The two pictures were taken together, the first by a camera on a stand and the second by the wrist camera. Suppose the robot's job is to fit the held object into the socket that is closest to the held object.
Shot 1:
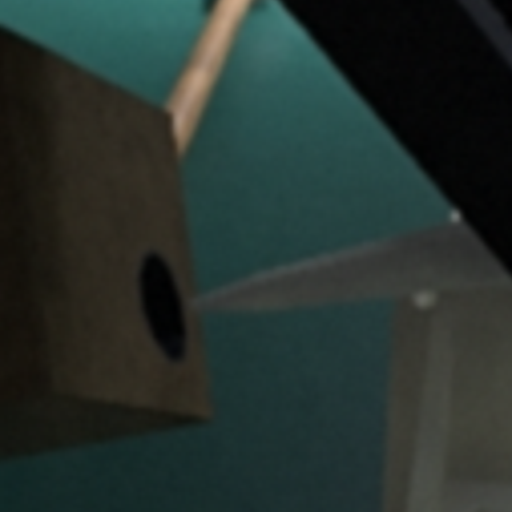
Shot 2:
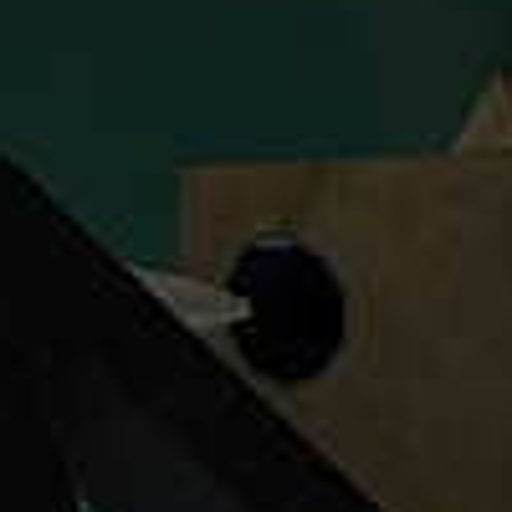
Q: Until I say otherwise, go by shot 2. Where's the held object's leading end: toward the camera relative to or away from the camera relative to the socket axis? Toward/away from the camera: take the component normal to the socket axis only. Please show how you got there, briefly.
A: Shot 2: leading end at [245, 308], socket at [283, 308]
Shot 1: leading end at [191, 305], socket at [163, 308]
Let g be the gap along the axis, d the offset away from shot 2's camera, and s the offset downward in shot 2
s ≈ 0.1 mm
In shot 2 it looks 2.4 mm out along the axis: 0.54 g + 0.84 d = 2.4
In shot 1 it looks 2.4 mm out along the axis: 0.93 g + 0.36 d + 0.09 s = 2.4
Solving: g = 2.0 mm, d = 1.6 mm
=> away
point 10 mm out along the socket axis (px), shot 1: [272, 284]
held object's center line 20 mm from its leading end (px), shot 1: [420, 261]
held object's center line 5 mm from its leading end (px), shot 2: [198, 305]
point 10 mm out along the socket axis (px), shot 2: [193, 306]
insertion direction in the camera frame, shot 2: [0.48, 0.18, 0.86]
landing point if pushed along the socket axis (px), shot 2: [261, 308]
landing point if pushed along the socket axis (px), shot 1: [171, 310]
